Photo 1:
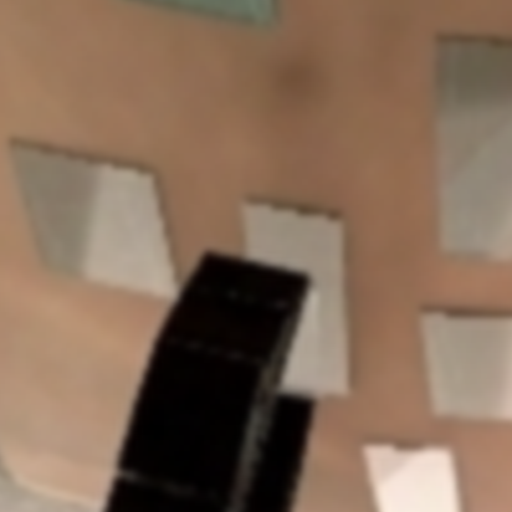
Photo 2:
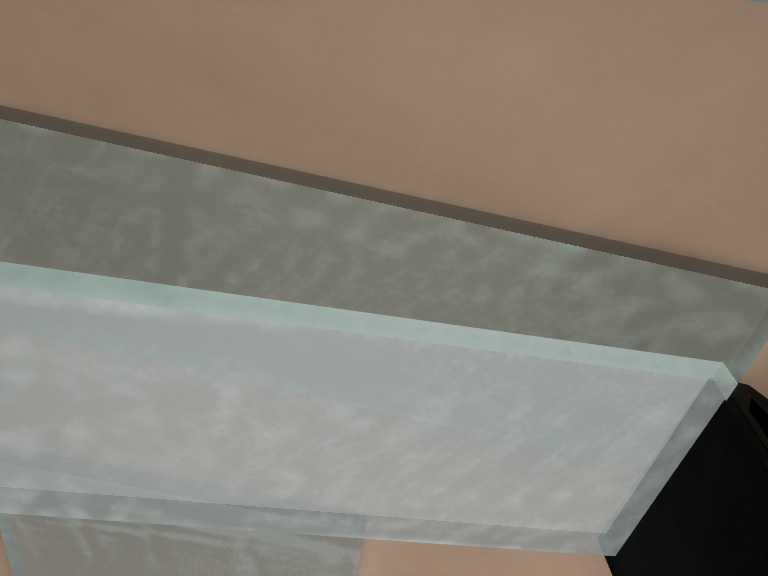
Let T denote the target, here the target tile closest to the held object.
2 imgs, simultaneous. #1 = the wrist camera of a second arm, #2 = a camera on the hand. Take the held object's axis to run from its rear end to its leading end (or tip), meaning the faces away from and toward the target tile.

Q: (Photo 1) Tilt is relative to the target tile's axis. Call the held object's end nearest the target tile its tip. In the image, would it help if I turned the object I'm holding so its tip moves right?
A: Yes
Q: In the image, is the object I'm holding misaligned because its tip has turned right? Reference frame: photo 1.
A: No
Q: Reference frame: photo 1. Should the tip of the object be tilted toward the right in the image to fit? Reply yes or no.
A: yes
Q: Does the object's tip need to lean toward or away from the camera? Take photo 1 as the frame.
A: It needs to lean away from the camera.
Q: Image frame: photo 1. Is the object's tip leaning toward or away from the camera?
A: It's leaning toward the camera.
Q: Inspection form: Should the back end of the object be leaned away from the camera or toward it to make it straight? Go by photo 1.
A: The back end should be leaned 12.3° toward the camera.
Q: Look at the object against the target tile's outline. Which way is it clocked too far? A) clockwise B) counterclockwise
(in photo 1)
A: A
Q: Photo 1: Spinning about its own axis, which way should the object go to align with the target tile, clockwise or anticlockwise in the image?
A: It should go anticlockwise.
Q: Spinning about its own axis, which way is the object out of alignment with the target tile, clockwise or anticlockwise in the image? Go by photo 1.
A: It's out clockwise.
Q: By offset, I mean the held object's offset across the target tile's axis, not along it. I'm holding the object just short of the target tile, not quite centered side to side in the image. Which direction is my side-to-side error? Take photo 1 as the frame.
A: Leftward.
